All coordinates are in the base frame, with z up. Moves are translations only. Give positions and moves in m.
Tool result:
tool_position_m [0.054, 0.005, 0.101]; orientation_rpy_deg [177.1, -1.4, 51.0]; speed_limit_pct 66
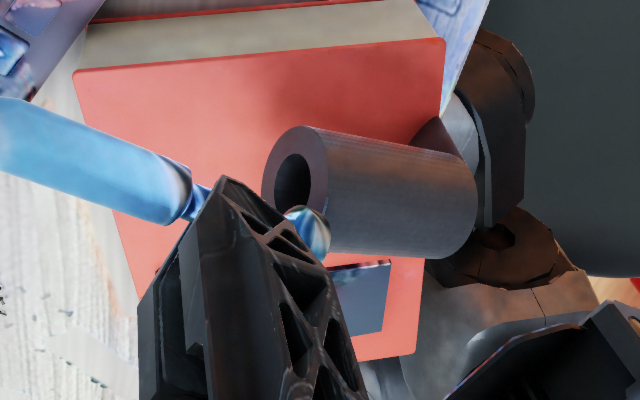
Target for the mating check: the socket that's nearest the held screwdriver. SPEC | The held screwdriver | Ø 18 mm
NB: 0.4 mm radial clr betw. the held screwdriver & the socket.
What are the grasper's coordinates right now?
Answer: [0.054, 0.005, 0.101]
